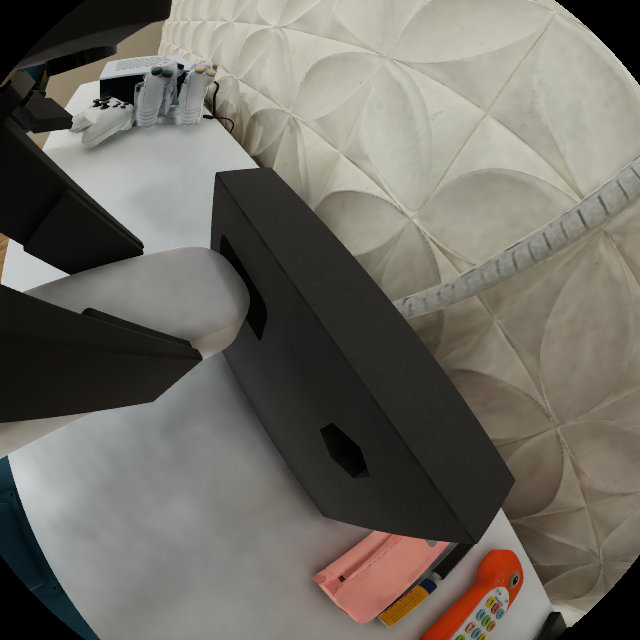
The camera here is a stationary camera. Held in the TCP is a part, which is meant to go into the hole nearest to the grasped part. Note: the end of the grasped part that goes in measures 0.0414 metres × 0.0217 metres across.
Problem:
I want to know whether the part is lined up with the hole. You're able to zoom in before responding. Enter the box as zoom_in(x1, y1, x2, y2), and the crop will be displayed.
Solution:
zoom_in(80, 150, 290, 360)
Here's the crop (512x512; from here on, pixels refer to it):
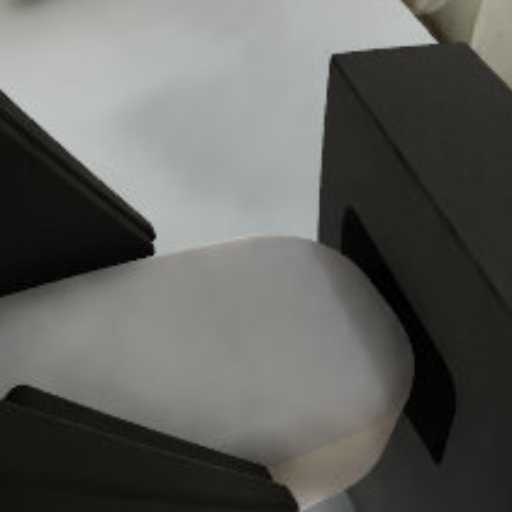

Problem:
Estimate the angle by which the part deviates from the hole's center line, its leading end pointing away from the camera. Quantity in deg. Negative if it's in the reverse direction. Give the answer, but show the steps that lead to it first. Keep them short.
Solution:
If it were straight, the part would be seen about 73° from end-on
It's seen about 58° from end-on
Its tail end leans 73 - 58 = 15° nearer to the camera, so its leading end points further from the camera
Answer: 15

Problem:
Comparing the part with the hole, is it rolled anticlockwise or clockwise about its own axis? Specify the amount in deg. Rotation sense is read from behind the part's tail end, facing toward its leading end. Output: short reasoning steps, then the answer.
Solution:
Across its leading end, its midline runs from (341,290) to (406,379)
Matched to the hole, that would run from (341,291) to (407,378)
So it's rolled about 2° clockwise
Answer: clockwise, 2°

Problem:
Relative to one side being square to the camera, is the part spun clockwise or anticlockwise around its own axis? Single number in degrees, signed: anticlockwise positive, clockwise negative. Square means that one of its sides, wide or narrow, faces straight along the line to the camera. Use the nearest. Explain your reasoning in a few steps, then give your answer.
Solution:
Across its leading end, its midline runs from (341,290) to (406,379)
Square to the camera, that would run from (356,272) to (390,393)
So it's rolled about 35° anticlockwise
Answer: 35

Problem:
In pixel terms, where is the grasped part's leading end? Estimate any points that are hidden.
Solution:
(372,333)

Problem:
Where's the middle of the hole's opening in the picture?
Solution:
(388,330)

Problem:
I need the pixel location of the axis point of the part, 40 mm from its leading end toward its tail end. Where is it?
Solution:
(152,405)

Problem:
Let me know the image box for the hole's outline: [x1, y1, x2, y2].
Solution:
[339, 208, 455, 465]

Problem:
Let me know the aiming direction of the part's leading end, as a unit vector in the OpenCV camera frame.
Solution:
[0.61, -0.31, 0.73]

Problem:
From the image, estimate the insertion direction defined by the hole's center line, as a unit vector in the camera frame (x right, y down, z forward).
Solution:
[0.78, -0.33, 0.53]

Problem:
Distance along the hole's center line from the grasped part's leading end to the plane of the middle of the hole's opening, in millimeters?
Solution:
2.8 mm

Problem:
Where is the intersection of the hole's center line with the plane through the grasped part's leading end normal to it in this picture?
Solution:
(373,335)

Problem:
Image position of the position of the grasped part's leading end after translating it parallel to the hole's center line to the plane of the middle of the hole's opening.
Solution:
(387,328)

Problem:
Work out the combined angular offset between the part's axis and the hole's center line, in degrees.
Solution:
15°
